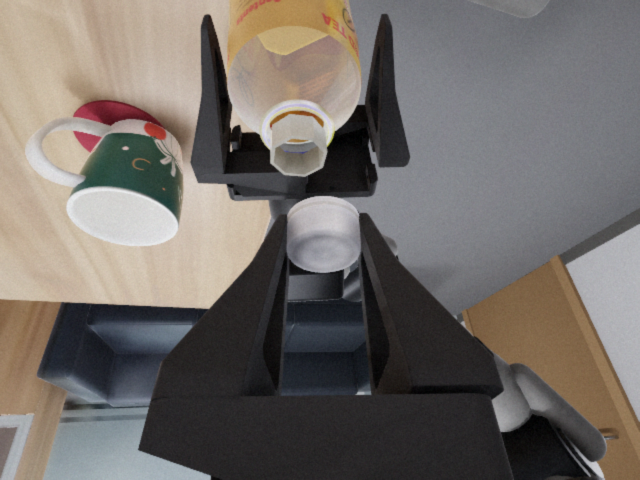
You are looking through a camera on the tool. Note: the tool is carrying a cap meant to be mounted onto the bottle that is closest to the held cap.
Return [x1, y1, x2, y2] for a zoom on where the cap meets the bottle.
[220, 80, 430, 290]
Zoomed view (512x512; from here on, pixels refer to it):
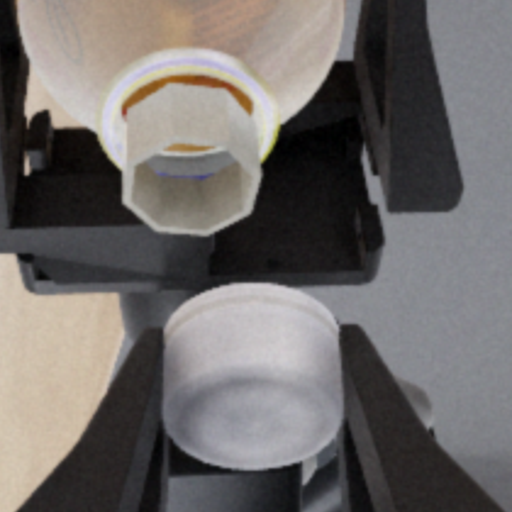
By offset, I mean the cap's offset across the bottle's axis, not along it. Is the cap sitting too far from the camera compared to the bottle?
Yes
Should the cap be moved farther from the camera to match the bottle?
No
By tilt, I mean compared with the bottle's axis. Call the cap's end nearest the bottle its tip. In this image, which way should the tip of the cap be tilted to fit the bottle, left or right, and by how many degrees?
Left, 3 degrees
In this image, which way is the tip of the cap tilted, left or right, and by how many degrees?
Right, 3 degrees
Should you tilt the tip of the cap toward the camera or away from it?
toward
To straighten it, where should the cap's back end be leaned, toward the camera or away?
It should be leaned away from the camera.
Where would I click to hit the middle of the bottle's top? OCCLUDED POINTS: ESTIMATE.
(191, 189)
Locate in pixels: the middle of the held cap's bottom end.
(251, 346)
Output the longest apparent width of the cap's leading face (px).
180
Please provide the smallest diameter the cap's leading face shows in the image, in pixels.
117
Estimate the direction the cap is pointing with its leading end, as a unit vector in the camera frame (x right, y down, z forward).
[-0.01, -0.79, 0.61]
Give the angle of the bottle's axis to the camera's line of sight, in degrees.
46
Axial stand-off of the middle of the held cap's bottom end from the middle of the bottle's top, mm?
23.3 mm
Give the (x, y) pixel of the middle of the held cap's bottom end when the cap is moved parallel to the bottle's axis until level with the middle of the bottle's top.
(242, 239)
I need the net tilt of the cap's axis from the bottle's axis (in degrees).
7
